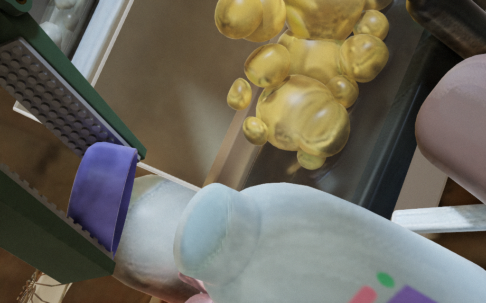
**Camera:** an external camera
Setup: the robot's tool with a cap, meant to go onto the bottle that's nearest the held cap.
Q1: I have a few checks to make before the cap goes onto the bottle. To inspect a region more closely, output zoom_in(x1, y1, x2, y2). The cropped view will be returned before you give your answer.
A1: zoom_in(50, 43, 310, 303)
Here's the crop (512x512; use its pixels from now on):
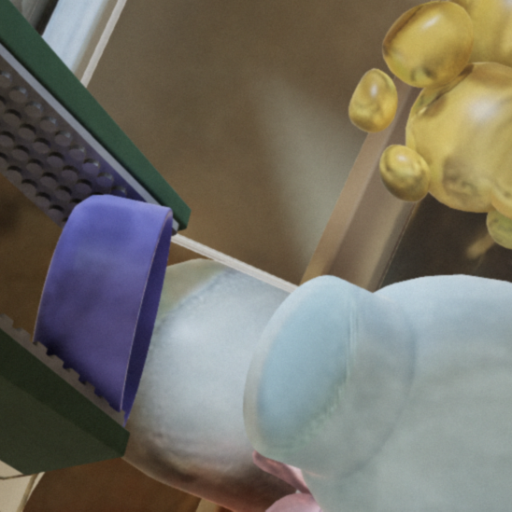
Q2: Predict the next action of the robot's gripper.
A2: Swing the cap's rear end 10 deg toward the top of the picture and 29 deg nearer to the camera, pivoting on its leading end. Move the cap 2.5 mm toward the top of the picture and 2.5 mm nearer to the camera. Then push it straight on.
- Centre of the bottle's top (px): [299, 365]
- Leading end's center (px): [147, 319]
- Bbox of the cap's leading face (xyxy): [119, 209, 173, 432]
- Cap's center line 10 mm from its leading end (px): [93, 308]
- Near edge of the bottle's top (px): [349, 384]
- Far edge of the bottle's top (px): [254, 348]
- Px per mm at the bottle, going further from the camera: 2.6
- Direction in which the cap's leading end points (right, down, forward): [0.97, 0.21, 0.08]
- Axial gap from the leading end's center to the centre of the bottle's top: 32.6 mm
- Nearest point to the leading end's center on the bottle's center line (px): [157, 309]
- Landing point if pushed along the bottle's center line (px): [288, 374]
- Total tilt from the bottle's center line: 30 deg
